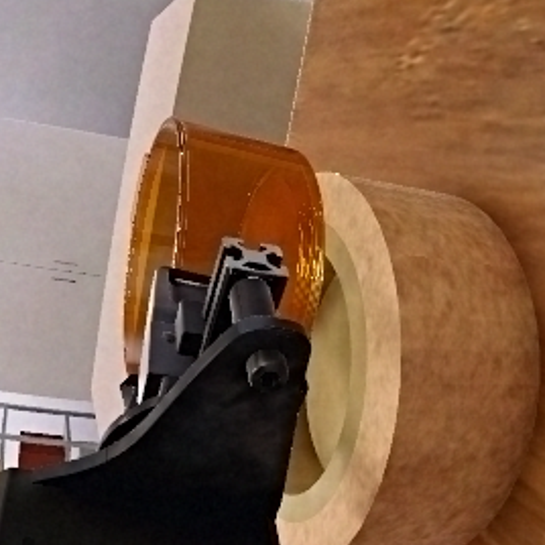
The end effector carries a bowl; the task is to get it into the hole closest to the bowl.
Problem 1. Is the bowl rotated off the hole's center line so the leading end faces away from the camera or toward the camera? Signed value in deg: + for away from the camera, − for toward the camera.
0
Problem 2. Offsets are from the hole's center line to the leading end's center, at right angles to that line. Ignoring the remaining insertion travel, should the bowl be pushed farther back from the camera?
Yes.
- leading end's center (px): [272, 271]
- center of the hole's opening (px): [290, 369]
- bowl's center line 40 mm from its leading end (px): [147, 255]
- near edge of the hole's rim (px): [349, 384]
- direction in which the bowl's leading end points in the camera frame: [0.94, 0.16, 0.31]
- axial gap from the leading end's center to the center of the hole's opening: 12.0 mm
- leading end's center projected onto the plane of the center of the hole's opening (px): [307, 275]
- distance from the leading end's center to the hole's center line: 31.9 mm
